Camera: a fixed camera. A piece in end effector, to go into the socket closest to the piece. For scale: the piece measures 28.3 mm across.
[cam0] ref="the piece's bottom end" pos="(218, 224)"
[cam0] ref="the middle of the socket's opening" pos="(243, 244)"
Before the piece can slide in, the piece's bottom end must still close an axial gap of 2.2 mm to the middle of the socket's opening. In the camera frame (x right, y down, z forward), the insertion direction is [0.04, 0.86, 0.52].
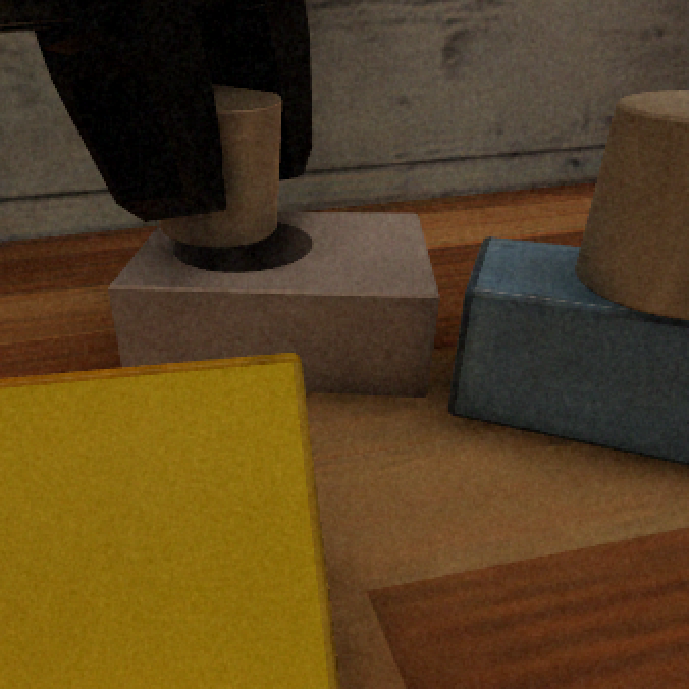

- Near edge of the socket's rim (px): (246, 272)
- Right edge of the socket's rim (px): (312, 240)
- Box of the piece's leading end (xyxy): [159, 204, 276, 248]
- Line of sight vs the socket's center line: 68.7 degrees
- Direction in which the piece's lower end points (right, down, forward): [-0.02, 0.84, 0.55]
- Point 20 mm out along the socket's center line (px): (238, 156)
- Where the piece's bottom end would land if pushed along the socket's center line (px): (219, 233)
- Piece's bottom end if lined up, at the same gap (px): (242, 234)

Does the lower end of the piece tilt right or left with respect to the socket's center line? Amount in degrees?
Left, 3.3 degrees

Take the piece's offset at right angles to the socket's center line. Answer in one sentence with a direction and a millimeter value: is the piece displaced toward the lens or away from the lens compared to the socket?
It is displaced 8 mm away from the lens.

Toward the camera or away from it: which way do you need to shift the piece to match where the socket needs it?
Toward
